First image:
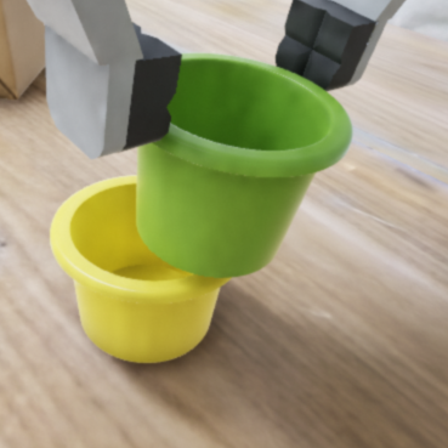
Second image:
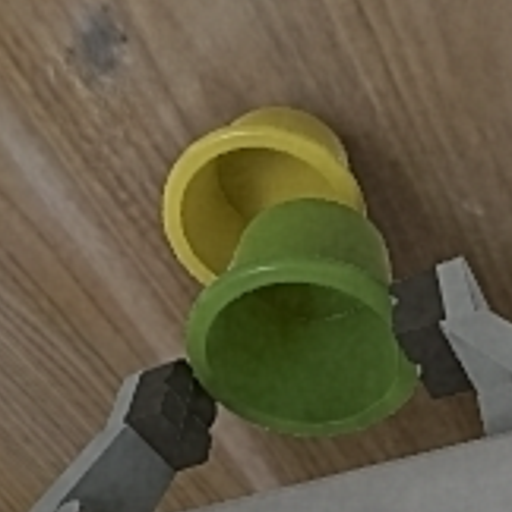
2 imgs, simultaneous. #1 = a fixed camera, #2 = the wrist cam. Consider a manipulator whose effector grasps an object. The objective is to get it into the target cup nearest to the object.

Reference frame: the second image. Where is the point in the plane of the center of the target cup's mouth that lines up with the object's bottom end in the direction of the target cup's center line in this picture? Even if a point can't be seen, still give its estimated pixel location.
(313,253)
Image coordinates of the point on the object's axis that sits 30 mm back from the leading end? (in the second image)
(303,339)
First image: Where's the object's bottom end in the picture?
(208,226)
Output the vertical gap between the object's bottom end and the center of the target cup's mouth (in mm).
4.1 mm
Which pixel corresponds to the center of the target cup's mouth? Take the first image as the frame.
(151,224)
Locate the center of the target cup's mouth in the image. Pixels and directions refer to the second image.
(260,225)
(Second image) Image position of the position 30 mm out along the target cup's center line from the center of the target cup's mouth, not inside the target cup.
(237,288)
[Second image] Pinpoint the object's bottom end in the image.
(312,261)
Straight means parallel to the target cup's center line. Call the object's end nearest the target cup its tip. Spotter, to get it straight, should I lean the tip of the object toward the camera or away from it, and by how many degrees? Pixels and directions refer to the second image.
Away from the camera, 2.6°
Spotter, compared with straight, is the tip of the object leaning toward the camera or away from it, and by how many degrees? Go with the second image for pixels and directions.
Toward the camera, 2.6°
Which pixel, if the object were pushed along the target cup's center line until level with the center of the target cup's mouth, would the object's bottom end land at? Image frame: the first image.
(206,238)
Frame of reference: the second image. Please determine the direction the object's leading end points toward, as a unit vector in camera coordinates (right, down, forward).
[0.14, -0.54, 0.83]
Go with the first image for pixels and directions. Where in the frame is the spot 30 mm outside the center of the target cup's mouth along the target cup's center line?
(156,124)
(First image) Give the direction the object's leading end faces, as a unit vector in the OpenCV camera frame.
[-0.14, 0.71, 0.69]
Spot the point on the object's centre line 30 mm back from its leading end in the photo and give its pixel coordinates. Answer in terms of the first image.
(232,125)
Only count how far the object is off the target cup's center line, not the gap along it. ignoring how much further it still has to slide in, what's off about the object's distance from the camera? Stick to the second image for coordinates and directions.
it's too far
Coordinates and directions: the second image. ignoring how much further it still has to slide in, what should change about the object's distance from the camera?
make it closer
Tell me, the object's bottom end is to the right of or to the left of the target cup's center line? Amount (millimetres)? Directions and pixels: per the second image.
Right, 15.6 mm
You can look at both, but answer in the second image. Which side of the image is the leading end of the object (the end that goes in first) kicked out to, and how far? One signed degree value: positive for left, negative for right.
3.1°
